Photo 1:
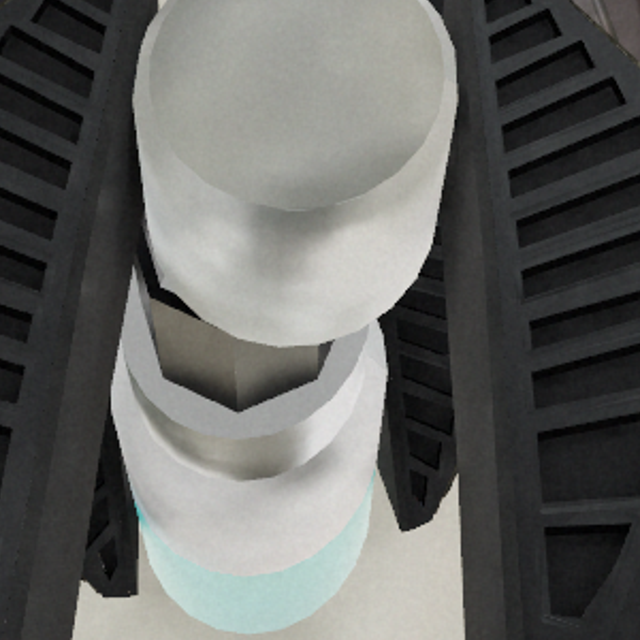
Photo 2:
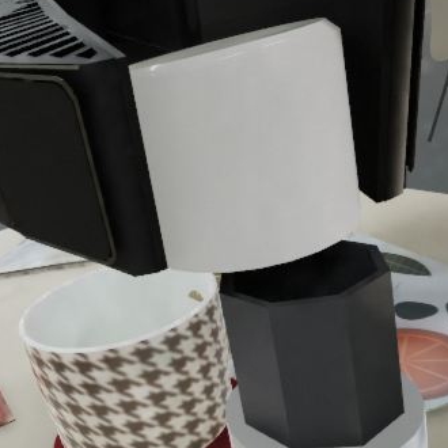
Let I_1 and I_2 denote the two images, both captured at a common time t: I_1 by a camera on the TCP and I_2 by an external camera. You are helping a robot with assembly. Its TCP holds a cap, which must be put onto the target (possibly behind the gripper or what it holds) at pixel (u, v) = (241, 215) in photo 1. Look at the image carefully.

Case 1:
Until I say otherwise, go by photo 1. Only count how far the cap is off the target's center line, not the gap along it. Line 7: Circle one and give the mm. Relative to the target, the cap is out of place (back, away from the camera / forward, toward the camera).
Forward, toward the camera, 2.0 mm
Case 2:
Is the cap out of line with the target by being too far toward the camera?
Yes
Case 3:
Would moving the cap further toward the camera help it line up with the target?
No
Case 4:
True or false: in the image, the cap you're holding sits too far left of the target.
False
